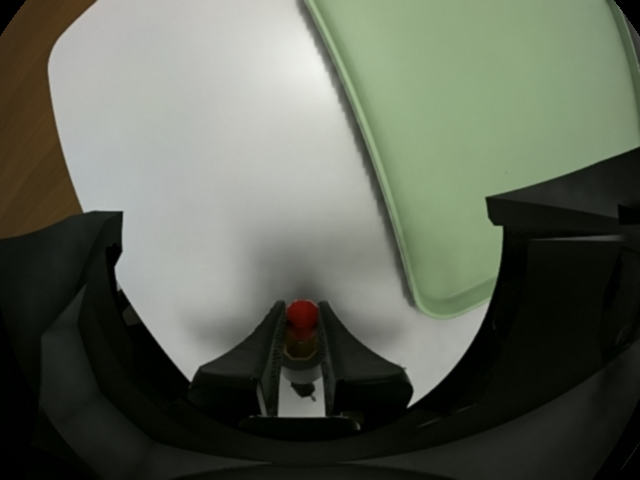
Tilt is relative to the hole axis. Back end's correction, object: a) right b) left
b
